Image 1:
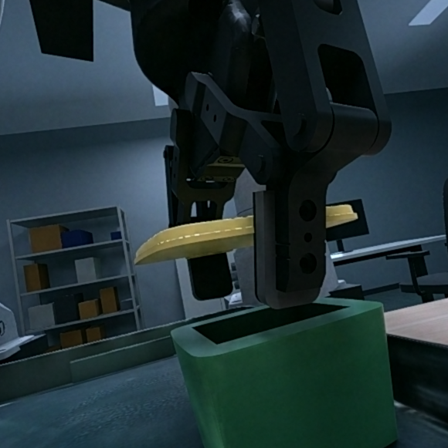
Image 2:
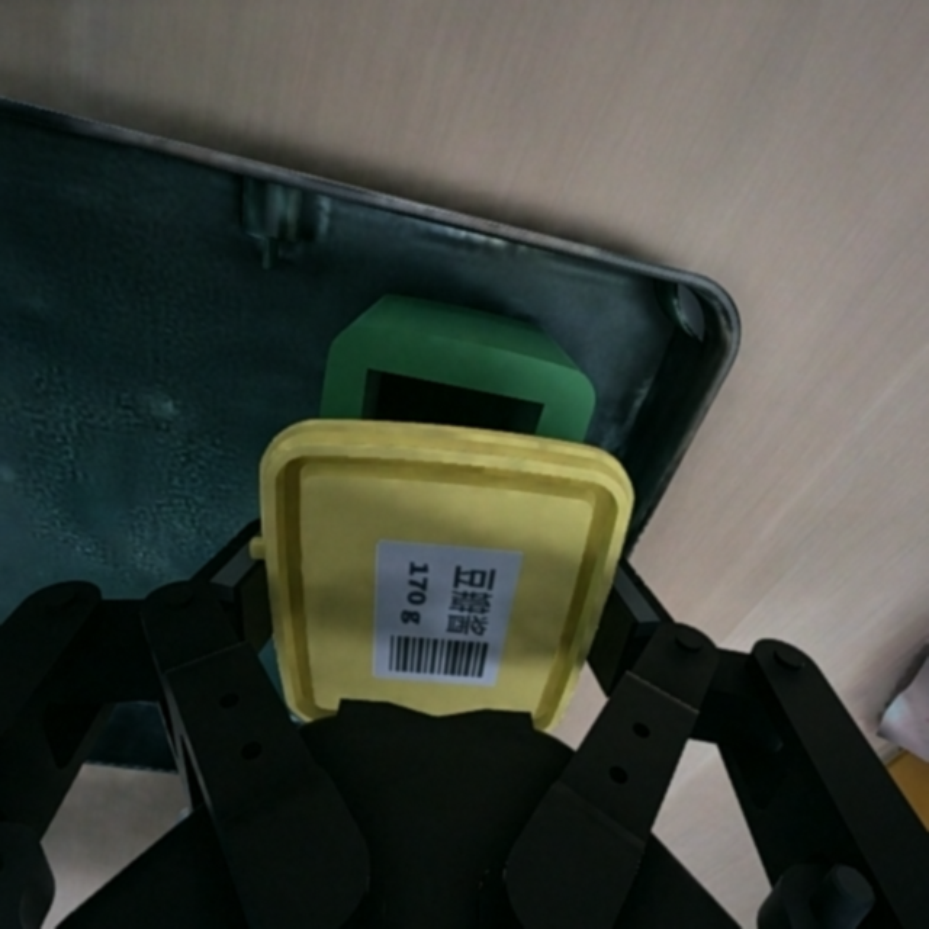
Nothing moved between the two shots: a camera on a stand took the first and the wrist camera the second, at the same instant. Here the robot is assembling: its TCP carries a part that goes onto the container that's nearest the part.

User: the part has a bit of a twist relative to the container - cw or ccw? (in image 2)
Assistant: ccw
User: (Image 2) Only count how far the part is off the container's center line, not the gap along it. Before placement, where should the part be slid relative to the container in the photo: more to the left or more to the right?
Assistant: It should be slid more to the right.
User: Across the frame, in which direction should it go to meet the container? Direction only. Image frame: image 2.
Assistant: right
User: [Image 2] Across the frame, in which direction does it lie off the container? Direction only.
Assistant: left
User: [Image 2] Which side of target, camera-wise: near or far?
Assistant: Far.
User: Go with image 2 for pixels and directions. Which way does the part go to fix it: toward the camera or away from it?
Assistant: Toward the camera, 6.8 mm.
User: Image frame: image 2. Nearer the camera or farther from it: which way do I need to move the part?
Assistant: Nearer the camera.
